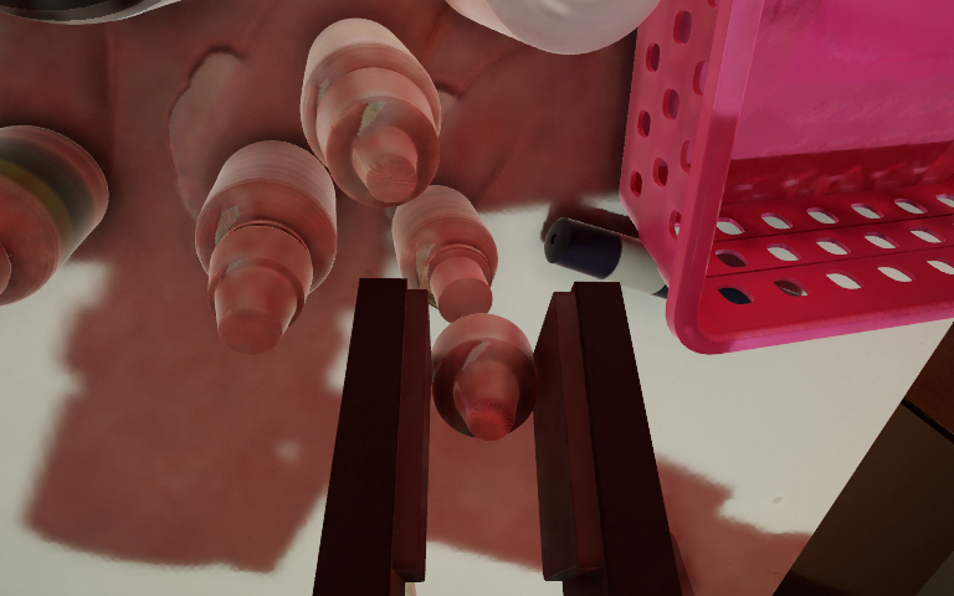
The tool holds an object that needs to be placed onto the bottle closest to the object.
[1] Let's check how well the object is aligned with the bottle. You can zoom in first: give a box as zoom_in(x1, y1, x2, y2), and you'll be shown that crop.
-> zoom_in(270, 120, 690, 540)
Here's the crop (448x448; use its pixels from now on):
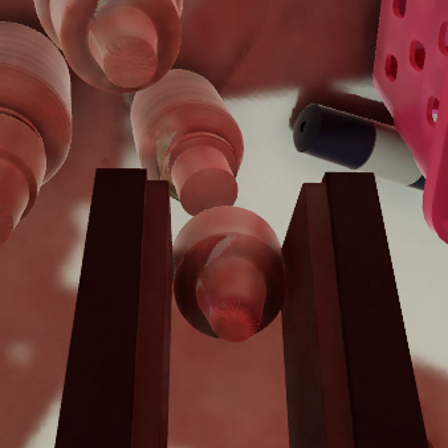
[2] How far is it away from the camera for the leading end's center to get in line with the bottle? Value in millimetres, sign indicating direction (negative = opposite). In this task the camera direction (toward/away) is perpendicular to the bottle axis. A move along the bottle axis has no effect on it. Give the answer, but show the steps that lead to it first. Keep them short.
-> Leading end at [226, 258], bottle at [209, 194]
Gap along the axis ≈ 28.5 mm
Pushed straight on, it lands at [195, 179]
Its miss has a component of 19.1 px closer to the camera
Scale that way ≈ 4.0 px/mm
Offset = 19.1 / 4.0 = 4.8 mm
So: +4.8
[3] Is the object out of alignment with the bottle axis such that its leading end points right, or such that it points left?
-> right
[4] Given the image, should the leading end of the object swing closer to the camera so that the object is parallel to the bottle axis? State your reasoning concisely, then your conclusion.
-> Leading end at [226, 258]
20 mm back along its center line: [233, 304]
If it were straight, that would be at [257, 339]
The difference has a component of 35.0 px closer to the camera
At about 5.12 px/mm, that's 35.0 / 5.12 = 6.8 mm
Its tail end leans asin(6.8 / 20) = 20° that way, so its leading end points farther from the camera
So: yes
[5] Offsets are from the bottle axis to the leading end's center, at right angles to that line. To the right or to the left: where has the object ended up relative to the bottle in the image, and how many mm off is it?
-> To the left, 1.5 mm
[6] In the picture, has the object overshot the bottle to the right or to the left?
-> It has overshot to the left.
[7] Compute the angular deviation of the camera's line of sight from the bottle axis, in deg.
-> 33°
